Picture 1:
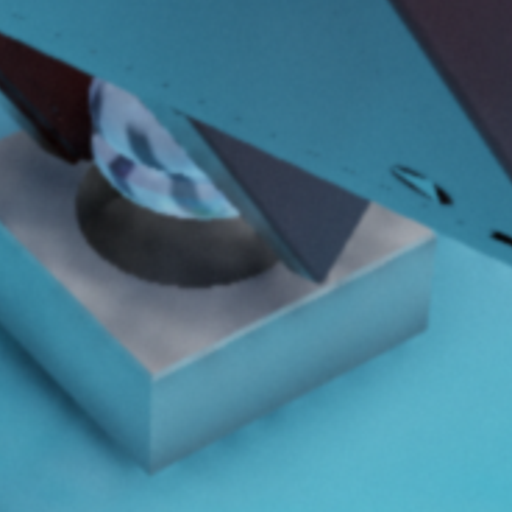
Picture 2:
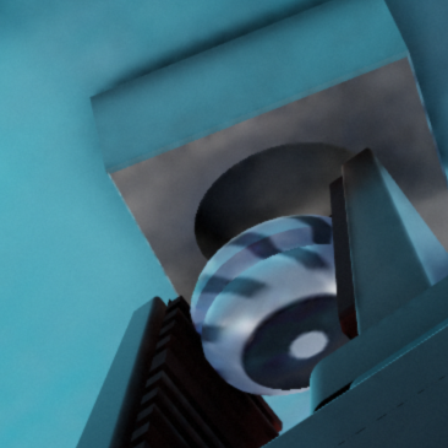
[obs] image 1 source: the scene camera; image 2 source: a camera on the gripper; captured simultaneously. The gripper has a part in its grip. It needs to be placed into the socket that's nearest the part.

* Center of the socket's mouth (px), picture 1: (191, 206)
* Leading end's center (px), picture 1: (206, 166)
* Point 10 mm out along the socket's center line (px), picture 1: (193, 131)
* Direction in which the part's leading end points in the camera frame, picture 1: [0.01, 0.77, 0.64]
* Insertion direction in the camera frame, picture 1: [-0.02, 0.71, 0.70]
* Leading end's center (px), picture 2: (275, 269)
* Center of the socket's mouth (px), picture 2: (288, 214)
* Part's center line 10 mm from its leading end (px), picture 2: (303, 332)
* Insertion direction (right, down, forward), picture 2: [-0.20, -0.68, 0.70]
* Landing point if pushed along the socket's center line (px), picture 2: (259, 220)
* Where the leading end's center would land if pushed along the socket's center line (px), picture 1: (203, 229)
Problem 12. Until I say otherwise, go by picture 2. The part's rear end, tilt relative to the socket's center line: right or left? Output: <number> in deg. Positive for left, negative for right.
-5
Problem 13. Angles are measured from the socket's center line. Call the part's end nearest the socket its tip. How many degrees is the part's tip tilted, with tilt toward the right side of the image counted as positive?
-5°
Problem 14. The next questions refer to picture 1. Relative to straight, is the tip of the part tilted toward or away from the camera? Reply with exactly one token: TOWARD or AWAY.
TOWARD
